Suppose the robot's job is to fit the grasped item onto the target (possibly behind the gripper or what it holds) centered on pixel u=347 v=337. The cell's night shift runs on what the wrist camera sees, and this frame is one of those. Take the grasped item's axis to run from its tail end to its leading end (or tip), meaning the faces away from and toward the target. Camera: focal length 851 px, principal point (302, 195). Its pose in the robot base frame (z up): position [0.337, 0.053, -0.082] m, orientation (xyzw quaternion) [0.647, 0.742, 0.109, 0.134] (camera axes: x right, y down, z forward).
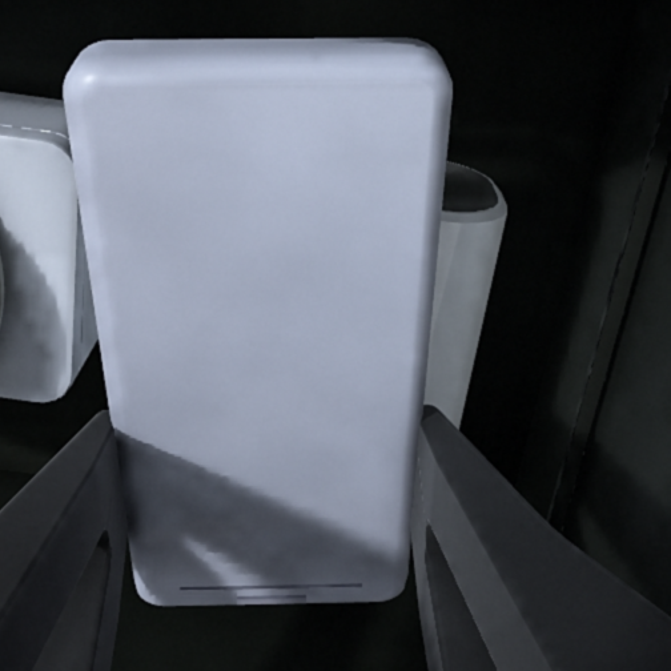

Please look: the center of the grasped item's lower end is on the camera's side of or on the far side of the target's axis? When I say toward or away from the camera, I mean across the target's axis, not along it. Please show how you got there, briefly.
Leading end at (266, 352), target at (347, 337)
Gap along the axis ≈ 16.2 mm
Pushed straight on, it lands at (277, 294)
Its miss has a component of 35.4 px towards the camera
Scale that way ≈ 6.19 px/mm
Offset = 35.4 / 6.19 = 5.7 mm
Answer: camera's side
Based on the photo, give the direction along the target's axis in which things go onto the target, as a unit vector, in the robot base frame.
[0.00, 0.00, -1.00]
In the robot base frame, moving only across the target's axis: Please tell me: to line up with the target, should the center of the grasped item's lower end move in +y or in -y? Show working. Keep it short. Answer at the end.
Move right ≈ 10.6 mm, along [-0.05, 1.00, 0.00]
Move away from the camera ≈ 5.7 mm, along [1.00, 0.05, 0.00]
y: 10.6 × 1.0 + 5.7 × 0.05 = 10.9 mm
Answer: +y
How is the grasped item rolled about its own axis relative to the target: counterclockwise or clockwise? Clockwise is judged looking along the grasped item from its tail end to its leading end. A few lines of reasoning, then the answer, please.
Across its leading end, its midline runs from (111, 354) to (420, 350)
Matched to the target, that would run from (110, 339) to (418, 364)
So it's rolled about 7° counterclockwise
Answer: counterclockwise
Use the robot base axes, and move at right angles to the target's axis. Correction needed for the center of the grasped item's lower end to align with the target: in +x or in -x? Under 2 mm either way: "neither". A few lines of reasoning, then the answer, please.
Move right ≈ 10.6 mm, along [-0.05, 1.00, 0.00]
Move away from the camera ≈ 5.7 mm, along [1.00, 0.05, 0.00]
x: 10.6 × -0.05 + 5.7 × 1.0 = 5.2 mm
Answer: +x
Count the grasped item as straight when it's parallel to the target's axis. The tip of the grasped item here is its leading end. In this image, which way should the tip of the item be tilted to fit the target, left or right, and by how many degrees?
Right, 5 degrees
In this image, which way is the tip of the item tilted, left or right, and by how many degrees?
Left, 5 degrees
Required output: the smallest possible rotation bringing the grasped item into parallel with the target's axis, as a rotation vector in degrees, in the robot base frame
[6, -9, 0]
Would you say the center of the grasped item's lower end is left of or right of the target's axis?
left
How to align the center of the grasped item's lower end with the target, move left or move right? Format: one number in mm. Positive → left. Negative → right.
-10.6
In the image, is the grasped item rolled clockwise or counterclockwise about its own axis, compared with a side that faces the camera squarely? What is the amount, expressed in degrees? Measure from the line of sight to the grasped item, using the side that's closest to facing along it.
counterclockwise, 2°
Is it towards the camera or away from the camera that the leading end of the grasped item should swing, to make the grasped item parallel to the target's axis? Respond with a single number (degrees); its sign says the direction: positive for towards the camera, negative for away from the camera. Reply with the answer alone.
-9
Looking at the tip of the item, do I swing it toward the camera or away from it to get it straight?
Away
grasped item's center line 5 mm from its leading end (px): (266, 379)
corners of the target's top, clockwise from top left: (262, 187), (476, 217), (423, 471), (232, 444)
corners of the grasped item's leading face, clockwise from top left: (67, 38), (448, 35), (401, 565), (141, 570)
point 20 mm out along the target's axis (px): (346, 417)
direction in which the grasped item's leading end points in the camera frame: [-0.02, -0.49, 0.87]
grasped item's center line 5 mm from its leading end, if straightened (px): (262, 373)
